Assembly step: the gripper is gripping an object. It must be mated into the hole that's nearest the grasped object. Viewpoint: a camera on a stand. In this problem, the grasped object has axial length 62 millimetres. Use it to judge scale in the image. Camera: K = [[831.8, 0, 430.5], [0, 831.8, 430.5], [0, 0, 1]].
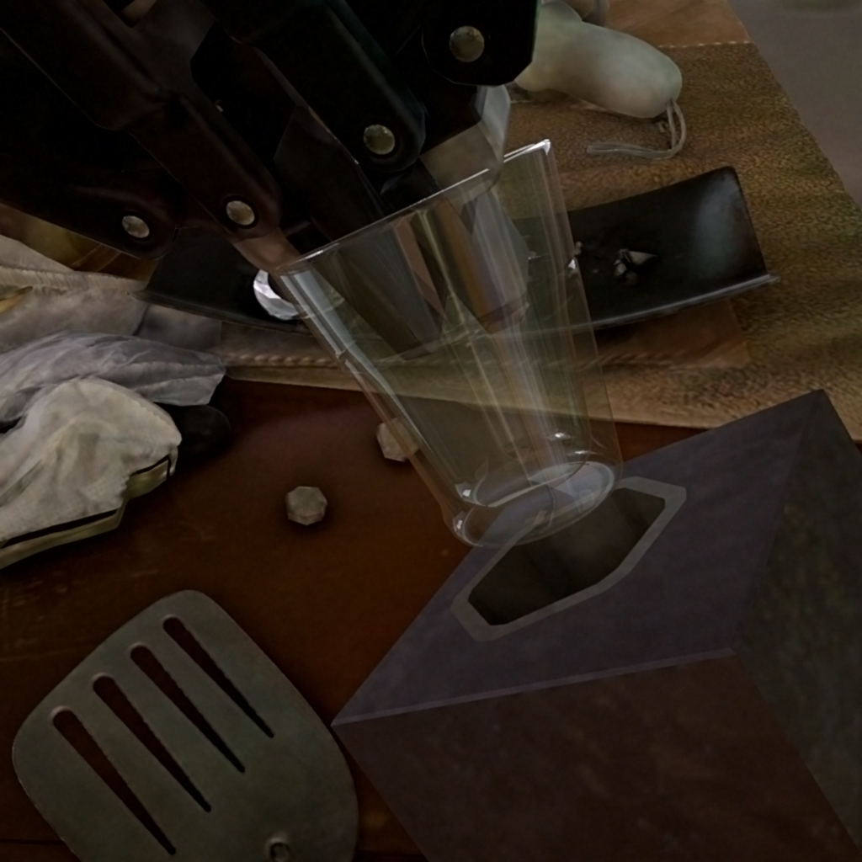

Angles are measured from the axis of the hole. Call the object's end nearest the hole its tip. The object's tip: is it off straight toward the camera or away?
Away, by 7°.
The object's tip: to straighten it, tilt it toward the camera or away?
Toward, by 7°.
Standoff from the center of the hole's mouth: 12.4 mm
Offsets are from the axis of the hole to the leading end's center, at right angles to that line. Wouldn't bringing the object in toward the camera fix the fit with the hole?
No
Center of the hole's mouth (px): [562, 551]
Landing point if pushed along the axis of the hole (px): [571, 551]
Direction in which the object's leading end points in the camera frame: [0.41, 0.87, 0.27]
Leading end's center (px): [538, 500]
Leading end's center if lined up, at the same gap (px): [530, 501]
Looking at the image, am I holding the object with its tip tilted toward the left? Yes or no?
Yes
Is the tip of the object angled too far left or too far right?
Too far left
